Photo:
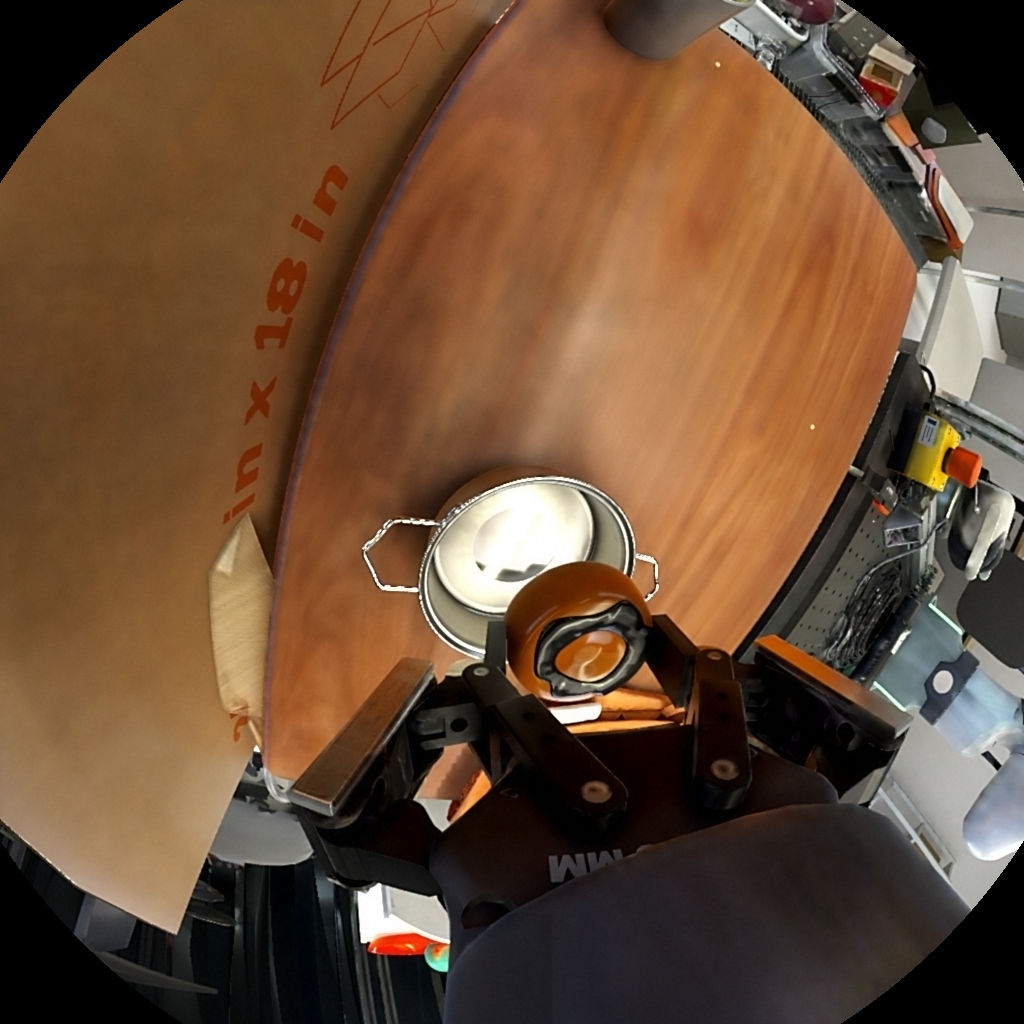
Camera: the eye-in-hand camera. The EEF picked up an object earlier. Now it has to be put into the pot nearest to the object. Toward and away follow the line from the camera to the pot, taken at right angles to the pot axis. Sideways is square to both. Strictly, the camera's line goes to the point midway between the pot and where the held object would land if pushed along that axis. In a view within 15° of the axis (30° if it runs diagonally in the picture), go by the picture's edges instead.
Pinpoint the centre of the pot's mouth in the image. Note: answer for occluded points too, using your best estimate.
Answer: (533, 583)
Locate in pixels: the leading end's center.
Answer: (569, 617)
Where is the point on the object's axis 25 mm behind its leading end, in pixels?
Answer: (588, 656)
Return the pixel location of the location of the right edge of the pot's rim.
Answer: (631, 534)
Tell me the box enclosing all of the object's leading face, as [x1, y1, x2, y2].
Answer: [502, 559, 631, 665]
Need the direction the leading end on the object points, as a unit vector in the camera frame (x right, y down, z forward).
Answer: [-0.18, -0.40, 0.90]
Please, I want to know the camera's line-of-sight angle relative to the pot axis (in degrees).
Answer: 39.6°
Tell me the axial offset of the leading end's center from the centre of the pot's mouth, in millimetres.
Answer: 15.7 mm
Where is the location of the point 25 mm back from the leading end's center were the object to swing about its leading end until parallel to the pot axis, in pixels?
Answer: (590, 658)
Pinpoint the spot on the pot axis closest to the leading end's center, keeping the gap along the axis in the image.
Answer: (543, 605)
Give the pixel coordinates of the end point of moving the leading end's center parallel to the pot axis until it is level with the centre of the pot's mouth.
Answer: (558, 595)
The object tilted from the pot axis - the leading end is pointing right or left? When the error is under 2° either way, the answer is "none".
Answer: none
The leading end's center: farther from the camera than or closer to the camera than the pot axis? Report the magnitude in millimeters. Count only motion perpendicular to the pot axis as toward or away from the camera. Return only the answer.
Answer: Farther, 12.8 mm
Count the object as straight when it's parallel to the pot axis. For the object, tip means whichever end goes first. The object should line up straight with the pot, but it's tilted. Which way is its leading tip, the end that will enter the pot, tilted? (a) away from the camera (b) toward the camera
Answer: a
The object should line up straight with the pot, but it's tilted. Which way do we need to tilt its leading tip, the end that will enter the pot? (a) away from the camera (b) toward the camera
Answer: b
